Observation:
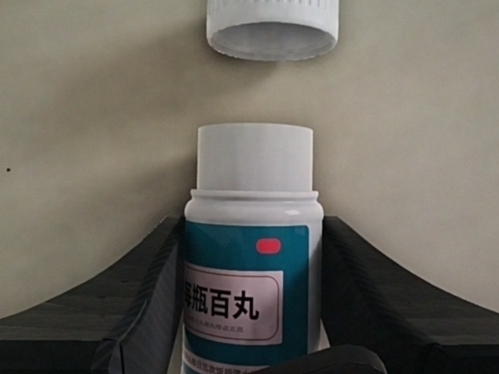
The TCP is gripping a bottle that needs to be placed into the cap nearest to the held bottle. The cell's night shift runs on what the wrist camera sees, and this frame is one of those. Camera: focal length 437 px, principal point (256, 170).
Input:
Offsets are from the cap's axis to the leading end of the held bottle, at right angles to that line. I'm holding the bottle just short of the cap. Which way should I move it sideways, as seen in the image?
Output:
Right.
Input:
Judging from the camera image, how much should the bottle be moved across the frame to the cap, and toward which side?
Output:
3.9 mm toward the right
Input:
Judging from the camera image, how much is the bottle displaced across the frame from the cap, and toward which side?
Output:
3.9 mm toward the left
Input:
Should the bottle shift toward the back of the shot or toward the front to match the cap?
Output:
Toward the back
